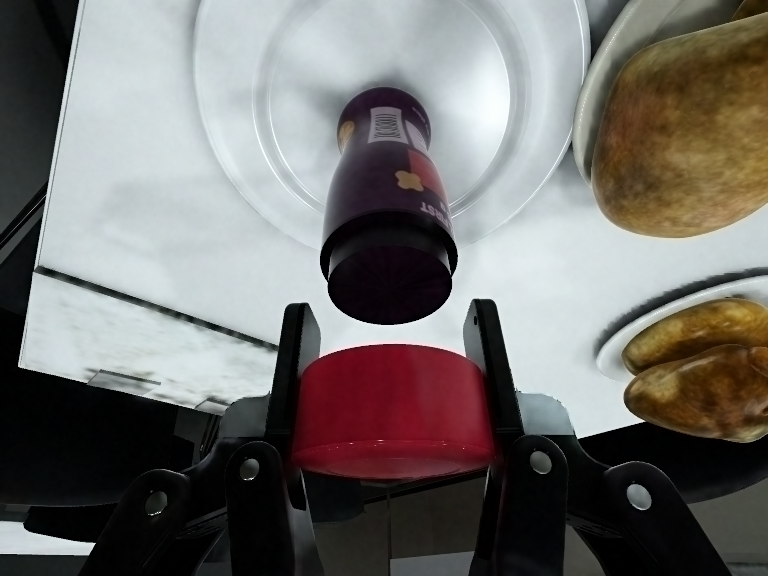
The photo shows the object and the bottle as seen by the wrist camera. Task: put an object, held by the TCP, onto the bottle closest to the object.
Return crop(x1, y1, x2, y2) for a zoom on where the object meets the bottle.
crop(260, 200, 600, 540)
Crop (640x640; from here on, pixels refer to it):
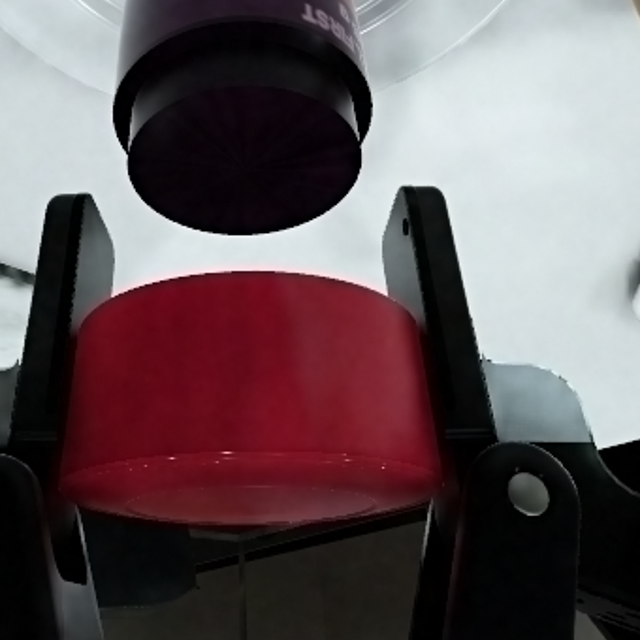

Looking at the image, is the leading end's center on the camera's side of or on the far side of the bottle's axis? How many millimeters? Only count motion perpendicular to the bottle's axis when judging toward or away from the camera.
0.3 mm to the far side

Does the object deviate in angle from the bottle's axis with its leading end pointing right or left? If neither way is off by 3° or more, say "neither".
neither

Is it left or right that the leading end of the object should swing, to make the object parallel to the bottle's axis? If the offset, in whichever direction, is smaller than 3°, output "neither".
neither

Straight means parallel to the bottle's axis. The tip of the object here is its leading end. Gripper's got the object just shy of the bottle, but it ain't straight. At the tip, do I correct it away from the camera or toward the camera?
Away
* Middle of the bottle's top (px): [244, 170]
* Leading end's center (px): [247, 342]
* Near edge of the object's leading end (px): [244, 269]
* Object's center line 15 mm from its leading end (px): [249, 448]
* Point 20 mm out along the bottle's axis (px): [248, 266]
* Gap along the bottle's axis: 33.0 mm
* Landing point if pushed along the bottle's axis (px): [241, 171]
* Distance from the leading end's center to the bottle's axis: 0.6 mm
